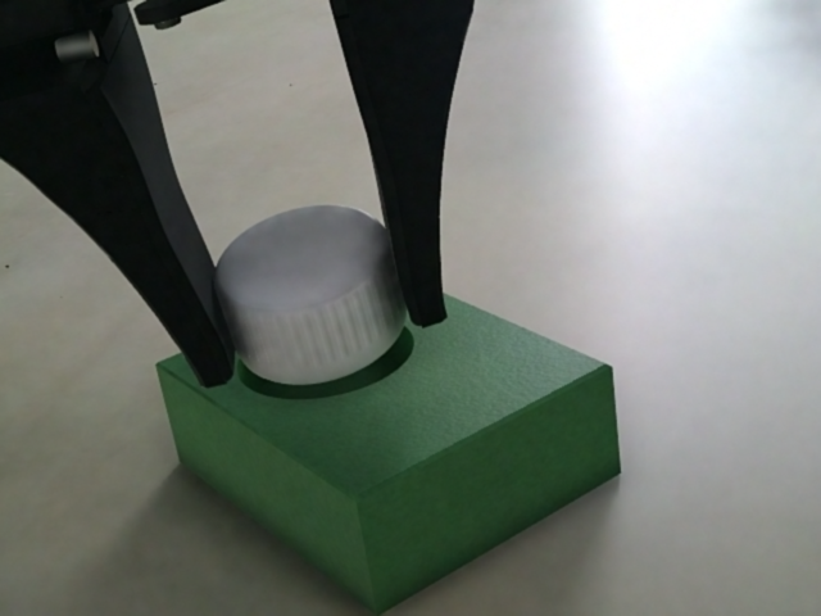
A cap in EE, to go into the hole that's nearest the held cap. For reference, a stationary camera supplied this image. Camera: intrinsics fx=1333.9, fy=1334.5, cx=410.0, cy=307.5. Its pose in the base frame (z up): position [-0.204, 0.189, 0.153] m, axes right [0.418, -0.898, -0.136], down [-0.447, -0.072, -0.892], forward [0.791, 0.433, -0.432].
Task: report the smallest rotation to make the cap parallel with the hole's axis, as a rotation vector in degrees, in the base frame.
[-2, 13, 0]
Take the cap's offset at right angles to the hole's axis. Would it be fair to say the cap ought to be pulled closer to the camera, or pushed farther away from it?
pushed
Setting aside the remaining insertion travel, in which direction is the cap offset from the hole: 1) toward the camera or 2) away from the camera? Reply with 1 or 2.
1
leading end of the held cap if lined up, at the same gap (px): [317, 312]
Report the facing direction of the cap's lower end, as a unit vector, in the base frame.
[0.23, 0.04, -0.97]
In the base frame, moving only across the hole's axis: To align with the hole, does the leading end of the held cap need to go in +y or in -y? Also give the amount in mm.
+y, 3.8 mm
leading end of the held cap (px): [321, 325]
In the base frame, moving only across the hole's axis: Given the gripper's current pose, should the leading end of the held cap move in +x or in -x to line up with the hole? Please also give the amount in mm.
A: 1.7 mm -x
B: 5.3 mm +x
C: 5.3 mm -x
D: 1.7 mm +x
B
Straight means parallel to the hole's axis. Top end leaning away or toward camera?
toward
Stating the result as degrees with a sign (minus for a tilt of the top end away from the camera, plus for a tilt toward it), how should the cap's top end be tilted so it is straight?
-13°
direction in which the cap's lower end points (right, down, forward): [0.19, 0.76, 0.62]
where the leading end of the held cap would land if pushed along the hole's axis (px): [329, 367]
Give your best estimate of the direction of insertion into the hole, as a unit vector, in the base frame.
[0.00, 0.00, -1.00]
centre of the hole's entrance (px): [325, 353]
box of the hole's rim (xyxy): [236, 313, 413, 399]
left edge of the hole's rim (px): [236, 370]
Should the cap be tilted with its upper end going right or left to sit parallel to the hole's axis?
right
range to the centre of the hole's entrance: 28.2 cm
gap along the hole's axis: 9.8 mm
